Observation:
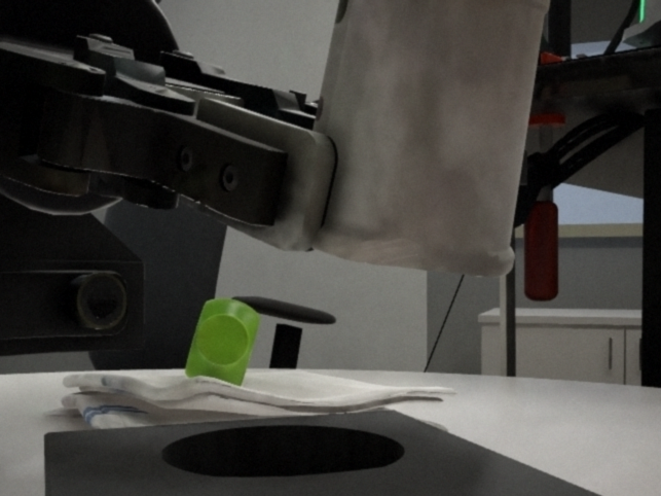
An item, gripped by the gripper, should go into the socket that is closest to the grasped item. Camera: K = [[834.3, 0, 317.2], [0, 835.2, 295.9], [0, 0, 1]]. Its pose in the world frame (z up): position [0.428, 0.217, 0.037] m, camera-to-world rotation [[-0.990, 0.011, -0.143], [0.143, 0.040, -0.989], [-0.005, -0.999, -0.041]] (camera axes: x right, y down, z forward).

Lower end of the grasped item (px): (397, 250)
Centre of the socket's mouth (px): (283, 448)
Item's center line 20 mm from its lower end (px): (417, 150)
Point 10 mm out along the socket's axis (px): (283, 395)
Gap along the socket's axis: 37.1 mm
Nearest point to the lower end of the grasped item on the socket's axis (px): (282, 250)
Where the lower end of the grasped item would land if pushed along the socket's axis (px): (398, 436)
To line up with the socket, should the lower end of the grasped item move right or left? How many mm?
22.3 mm left
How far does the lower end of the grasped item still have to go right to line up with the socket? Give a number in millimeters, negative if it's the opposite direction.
-22.3
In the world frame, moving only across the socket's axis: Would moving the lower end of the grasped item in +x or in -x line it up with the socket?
+x
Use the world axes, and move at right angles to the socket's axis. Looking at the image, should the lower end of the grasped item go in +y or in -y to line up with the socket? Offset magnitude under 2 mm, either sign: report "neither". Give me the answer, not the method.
+y
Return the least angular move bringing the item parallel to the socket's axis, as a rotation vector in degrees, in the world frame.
[14, 8, 0]
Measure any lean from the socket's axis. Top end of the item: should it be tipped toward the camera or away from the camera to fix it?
away
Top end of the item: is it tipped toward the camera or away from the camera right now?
toward
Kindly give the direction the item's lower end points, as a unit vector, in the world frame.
[0.14, -0.24, -0.96]
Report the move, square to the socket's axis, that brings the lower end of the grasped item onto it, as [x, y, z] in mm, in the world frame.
[23.8, 7.1, 0.0]
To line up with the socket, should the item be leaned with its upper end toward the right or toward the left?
Its upper end should be leaned toward the left.
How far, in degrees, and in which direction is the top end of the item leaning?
10° to the right
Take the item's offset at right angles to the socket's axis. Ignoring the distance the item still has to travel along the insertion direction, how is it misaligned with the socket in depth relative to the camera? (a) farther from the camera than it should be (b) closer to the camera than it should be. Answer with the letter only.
a
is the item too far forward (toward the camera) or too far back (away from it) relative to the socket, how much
too far back, 11.1 mm
